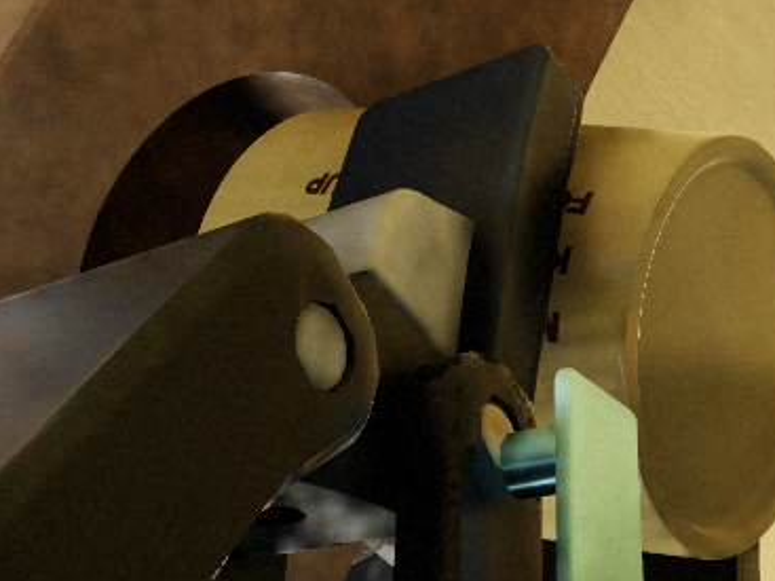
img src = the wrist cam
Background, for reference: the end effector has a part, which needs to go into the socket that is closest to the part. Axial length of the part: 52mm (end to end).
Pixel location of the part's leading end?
(335, 307)

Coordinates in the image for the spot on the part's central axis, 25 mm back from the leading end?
(502, 317)

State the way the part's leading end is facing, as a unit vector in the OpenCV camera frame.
[-0.71, 0.01, 0.70]

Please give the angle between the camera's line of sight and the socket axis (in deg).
42°

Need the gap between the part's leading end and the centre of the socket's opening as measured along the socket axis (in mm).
6.6 mm

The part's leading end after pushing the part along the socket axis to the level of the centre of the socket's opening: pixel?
(298, 295)

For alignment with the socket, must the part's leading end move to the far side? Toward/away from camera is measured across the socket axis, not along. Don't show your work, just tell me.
No

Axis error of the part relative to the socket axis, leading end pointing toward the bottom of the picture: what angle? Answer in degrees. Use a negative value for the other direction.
10

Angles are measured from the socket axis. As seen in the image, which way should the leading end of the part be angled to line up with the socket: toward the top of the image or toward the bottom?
top
